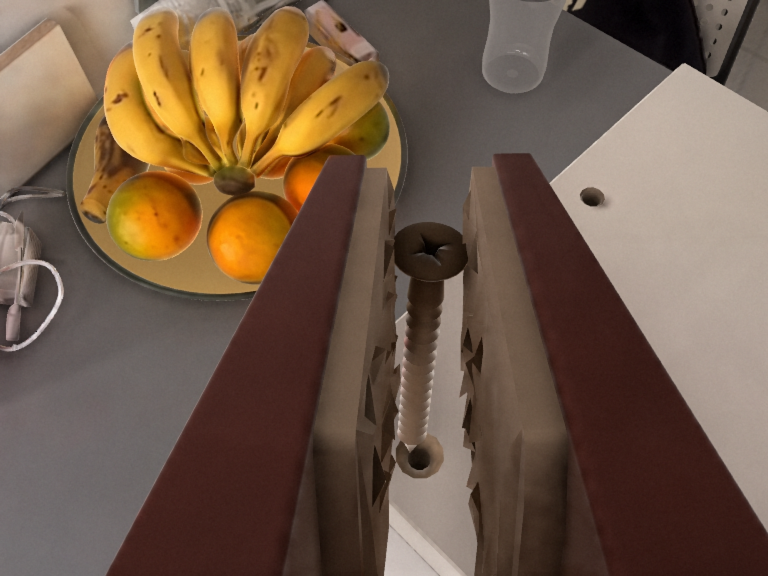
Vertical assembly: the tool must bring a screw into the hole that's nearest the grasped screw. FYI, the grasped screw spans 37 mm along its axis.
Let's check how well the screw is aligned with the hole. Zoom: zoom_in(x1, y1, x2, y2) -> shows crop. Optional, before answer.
zoom_in(240, 226, 590, 576)
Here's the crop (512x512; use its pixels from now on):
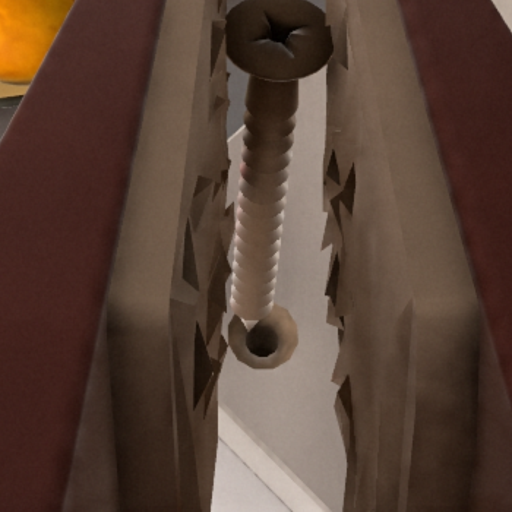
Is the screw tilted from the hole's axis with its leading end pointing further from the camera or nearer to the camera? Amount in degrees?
12° nearer
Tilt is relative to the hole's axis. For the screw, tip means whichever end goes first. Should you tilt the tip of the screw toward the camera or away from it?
away
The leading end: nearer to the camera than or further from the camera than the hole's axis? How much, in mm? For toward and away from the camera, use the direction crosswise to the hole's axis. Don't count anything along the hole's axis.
7.1 mm nearer
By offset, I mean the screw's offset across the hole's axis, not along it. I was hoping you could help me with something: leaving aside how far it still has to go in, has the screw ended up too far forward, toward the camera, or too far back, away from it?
forward
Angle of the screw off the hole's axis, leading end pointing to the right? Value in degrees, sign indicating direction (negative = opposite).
0
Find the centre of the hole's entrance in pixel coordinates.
(262, 334)
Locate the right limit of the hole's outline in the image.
(293, 338)
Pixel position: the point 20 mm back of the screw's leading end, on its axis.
(262, 193)
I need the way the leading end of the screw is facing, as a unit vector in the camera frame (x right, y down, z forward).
[-0.02, 0.67, 0.74]
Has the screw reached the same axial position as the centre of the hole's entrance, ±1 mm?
no
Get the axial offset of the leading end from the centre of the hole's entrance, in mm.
22.7
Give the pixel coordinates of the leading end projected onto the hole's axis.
(272, 257)
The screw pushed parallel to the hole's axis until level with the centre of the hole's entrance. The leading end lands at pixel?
(242, 398)
